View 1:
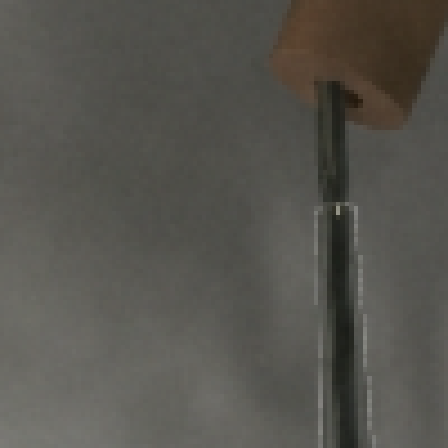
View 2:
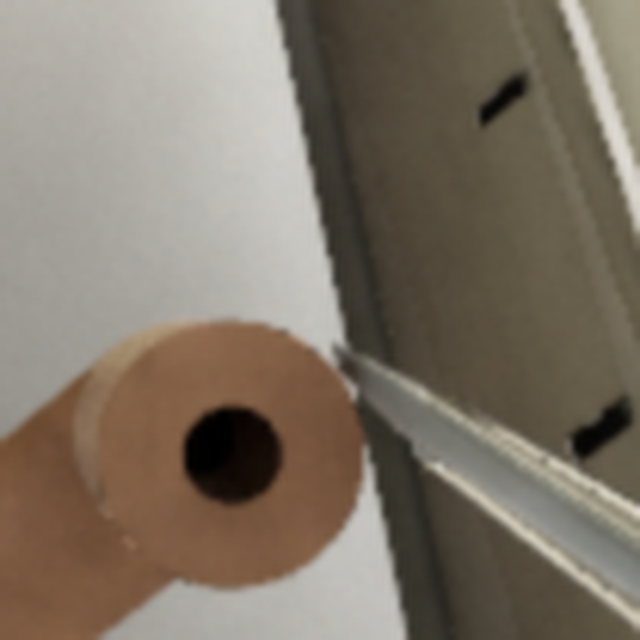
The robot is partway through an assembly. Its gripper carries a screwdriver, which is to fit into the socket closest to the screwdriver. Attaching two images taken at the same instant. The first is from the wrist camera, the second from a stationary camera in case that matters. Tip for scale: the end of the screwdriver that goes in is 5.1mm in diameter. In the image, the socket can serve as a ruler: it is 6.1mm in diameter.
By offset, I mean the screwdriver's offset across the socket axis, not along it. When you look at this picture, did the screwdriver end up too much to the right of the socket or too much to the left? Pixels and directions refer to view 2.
right
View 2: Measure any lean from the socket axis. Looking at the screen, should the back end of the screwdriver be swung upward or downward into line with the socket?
upward
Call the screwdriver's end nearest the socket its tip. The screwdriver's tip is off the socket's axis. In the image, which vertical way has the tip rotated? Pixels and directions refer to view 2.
Up
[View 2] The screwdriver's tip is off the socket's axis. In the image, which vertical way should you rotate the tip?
Down
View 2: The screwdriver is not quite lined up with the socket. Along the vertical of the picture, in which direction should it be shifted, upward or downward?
Downward
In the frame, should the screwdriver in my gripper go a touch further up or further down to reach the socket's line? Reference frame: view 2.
down
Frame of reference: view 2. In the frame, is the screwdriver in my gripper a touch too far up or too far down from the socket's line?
up
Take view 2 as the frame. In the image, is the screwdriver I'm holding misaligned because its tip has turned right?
No
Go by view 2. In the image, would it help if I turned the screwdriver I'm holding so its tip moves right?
Yes
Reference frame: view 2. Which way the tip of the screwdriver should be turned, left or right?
It should be turned to the right.
